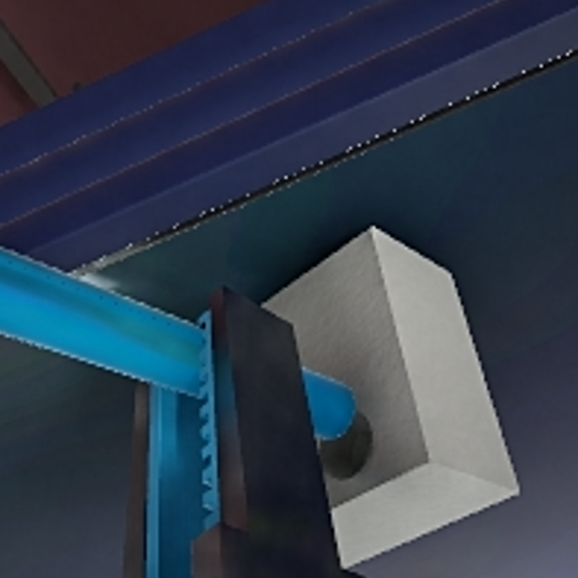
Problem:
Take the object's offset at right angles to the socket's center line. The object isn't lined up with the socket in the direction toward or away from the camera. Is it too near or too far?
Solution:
Too far

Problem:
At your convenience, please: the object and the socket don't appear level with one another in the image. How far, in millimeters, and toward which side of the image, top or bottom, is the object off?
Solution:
Toward the top, 5.5 mm
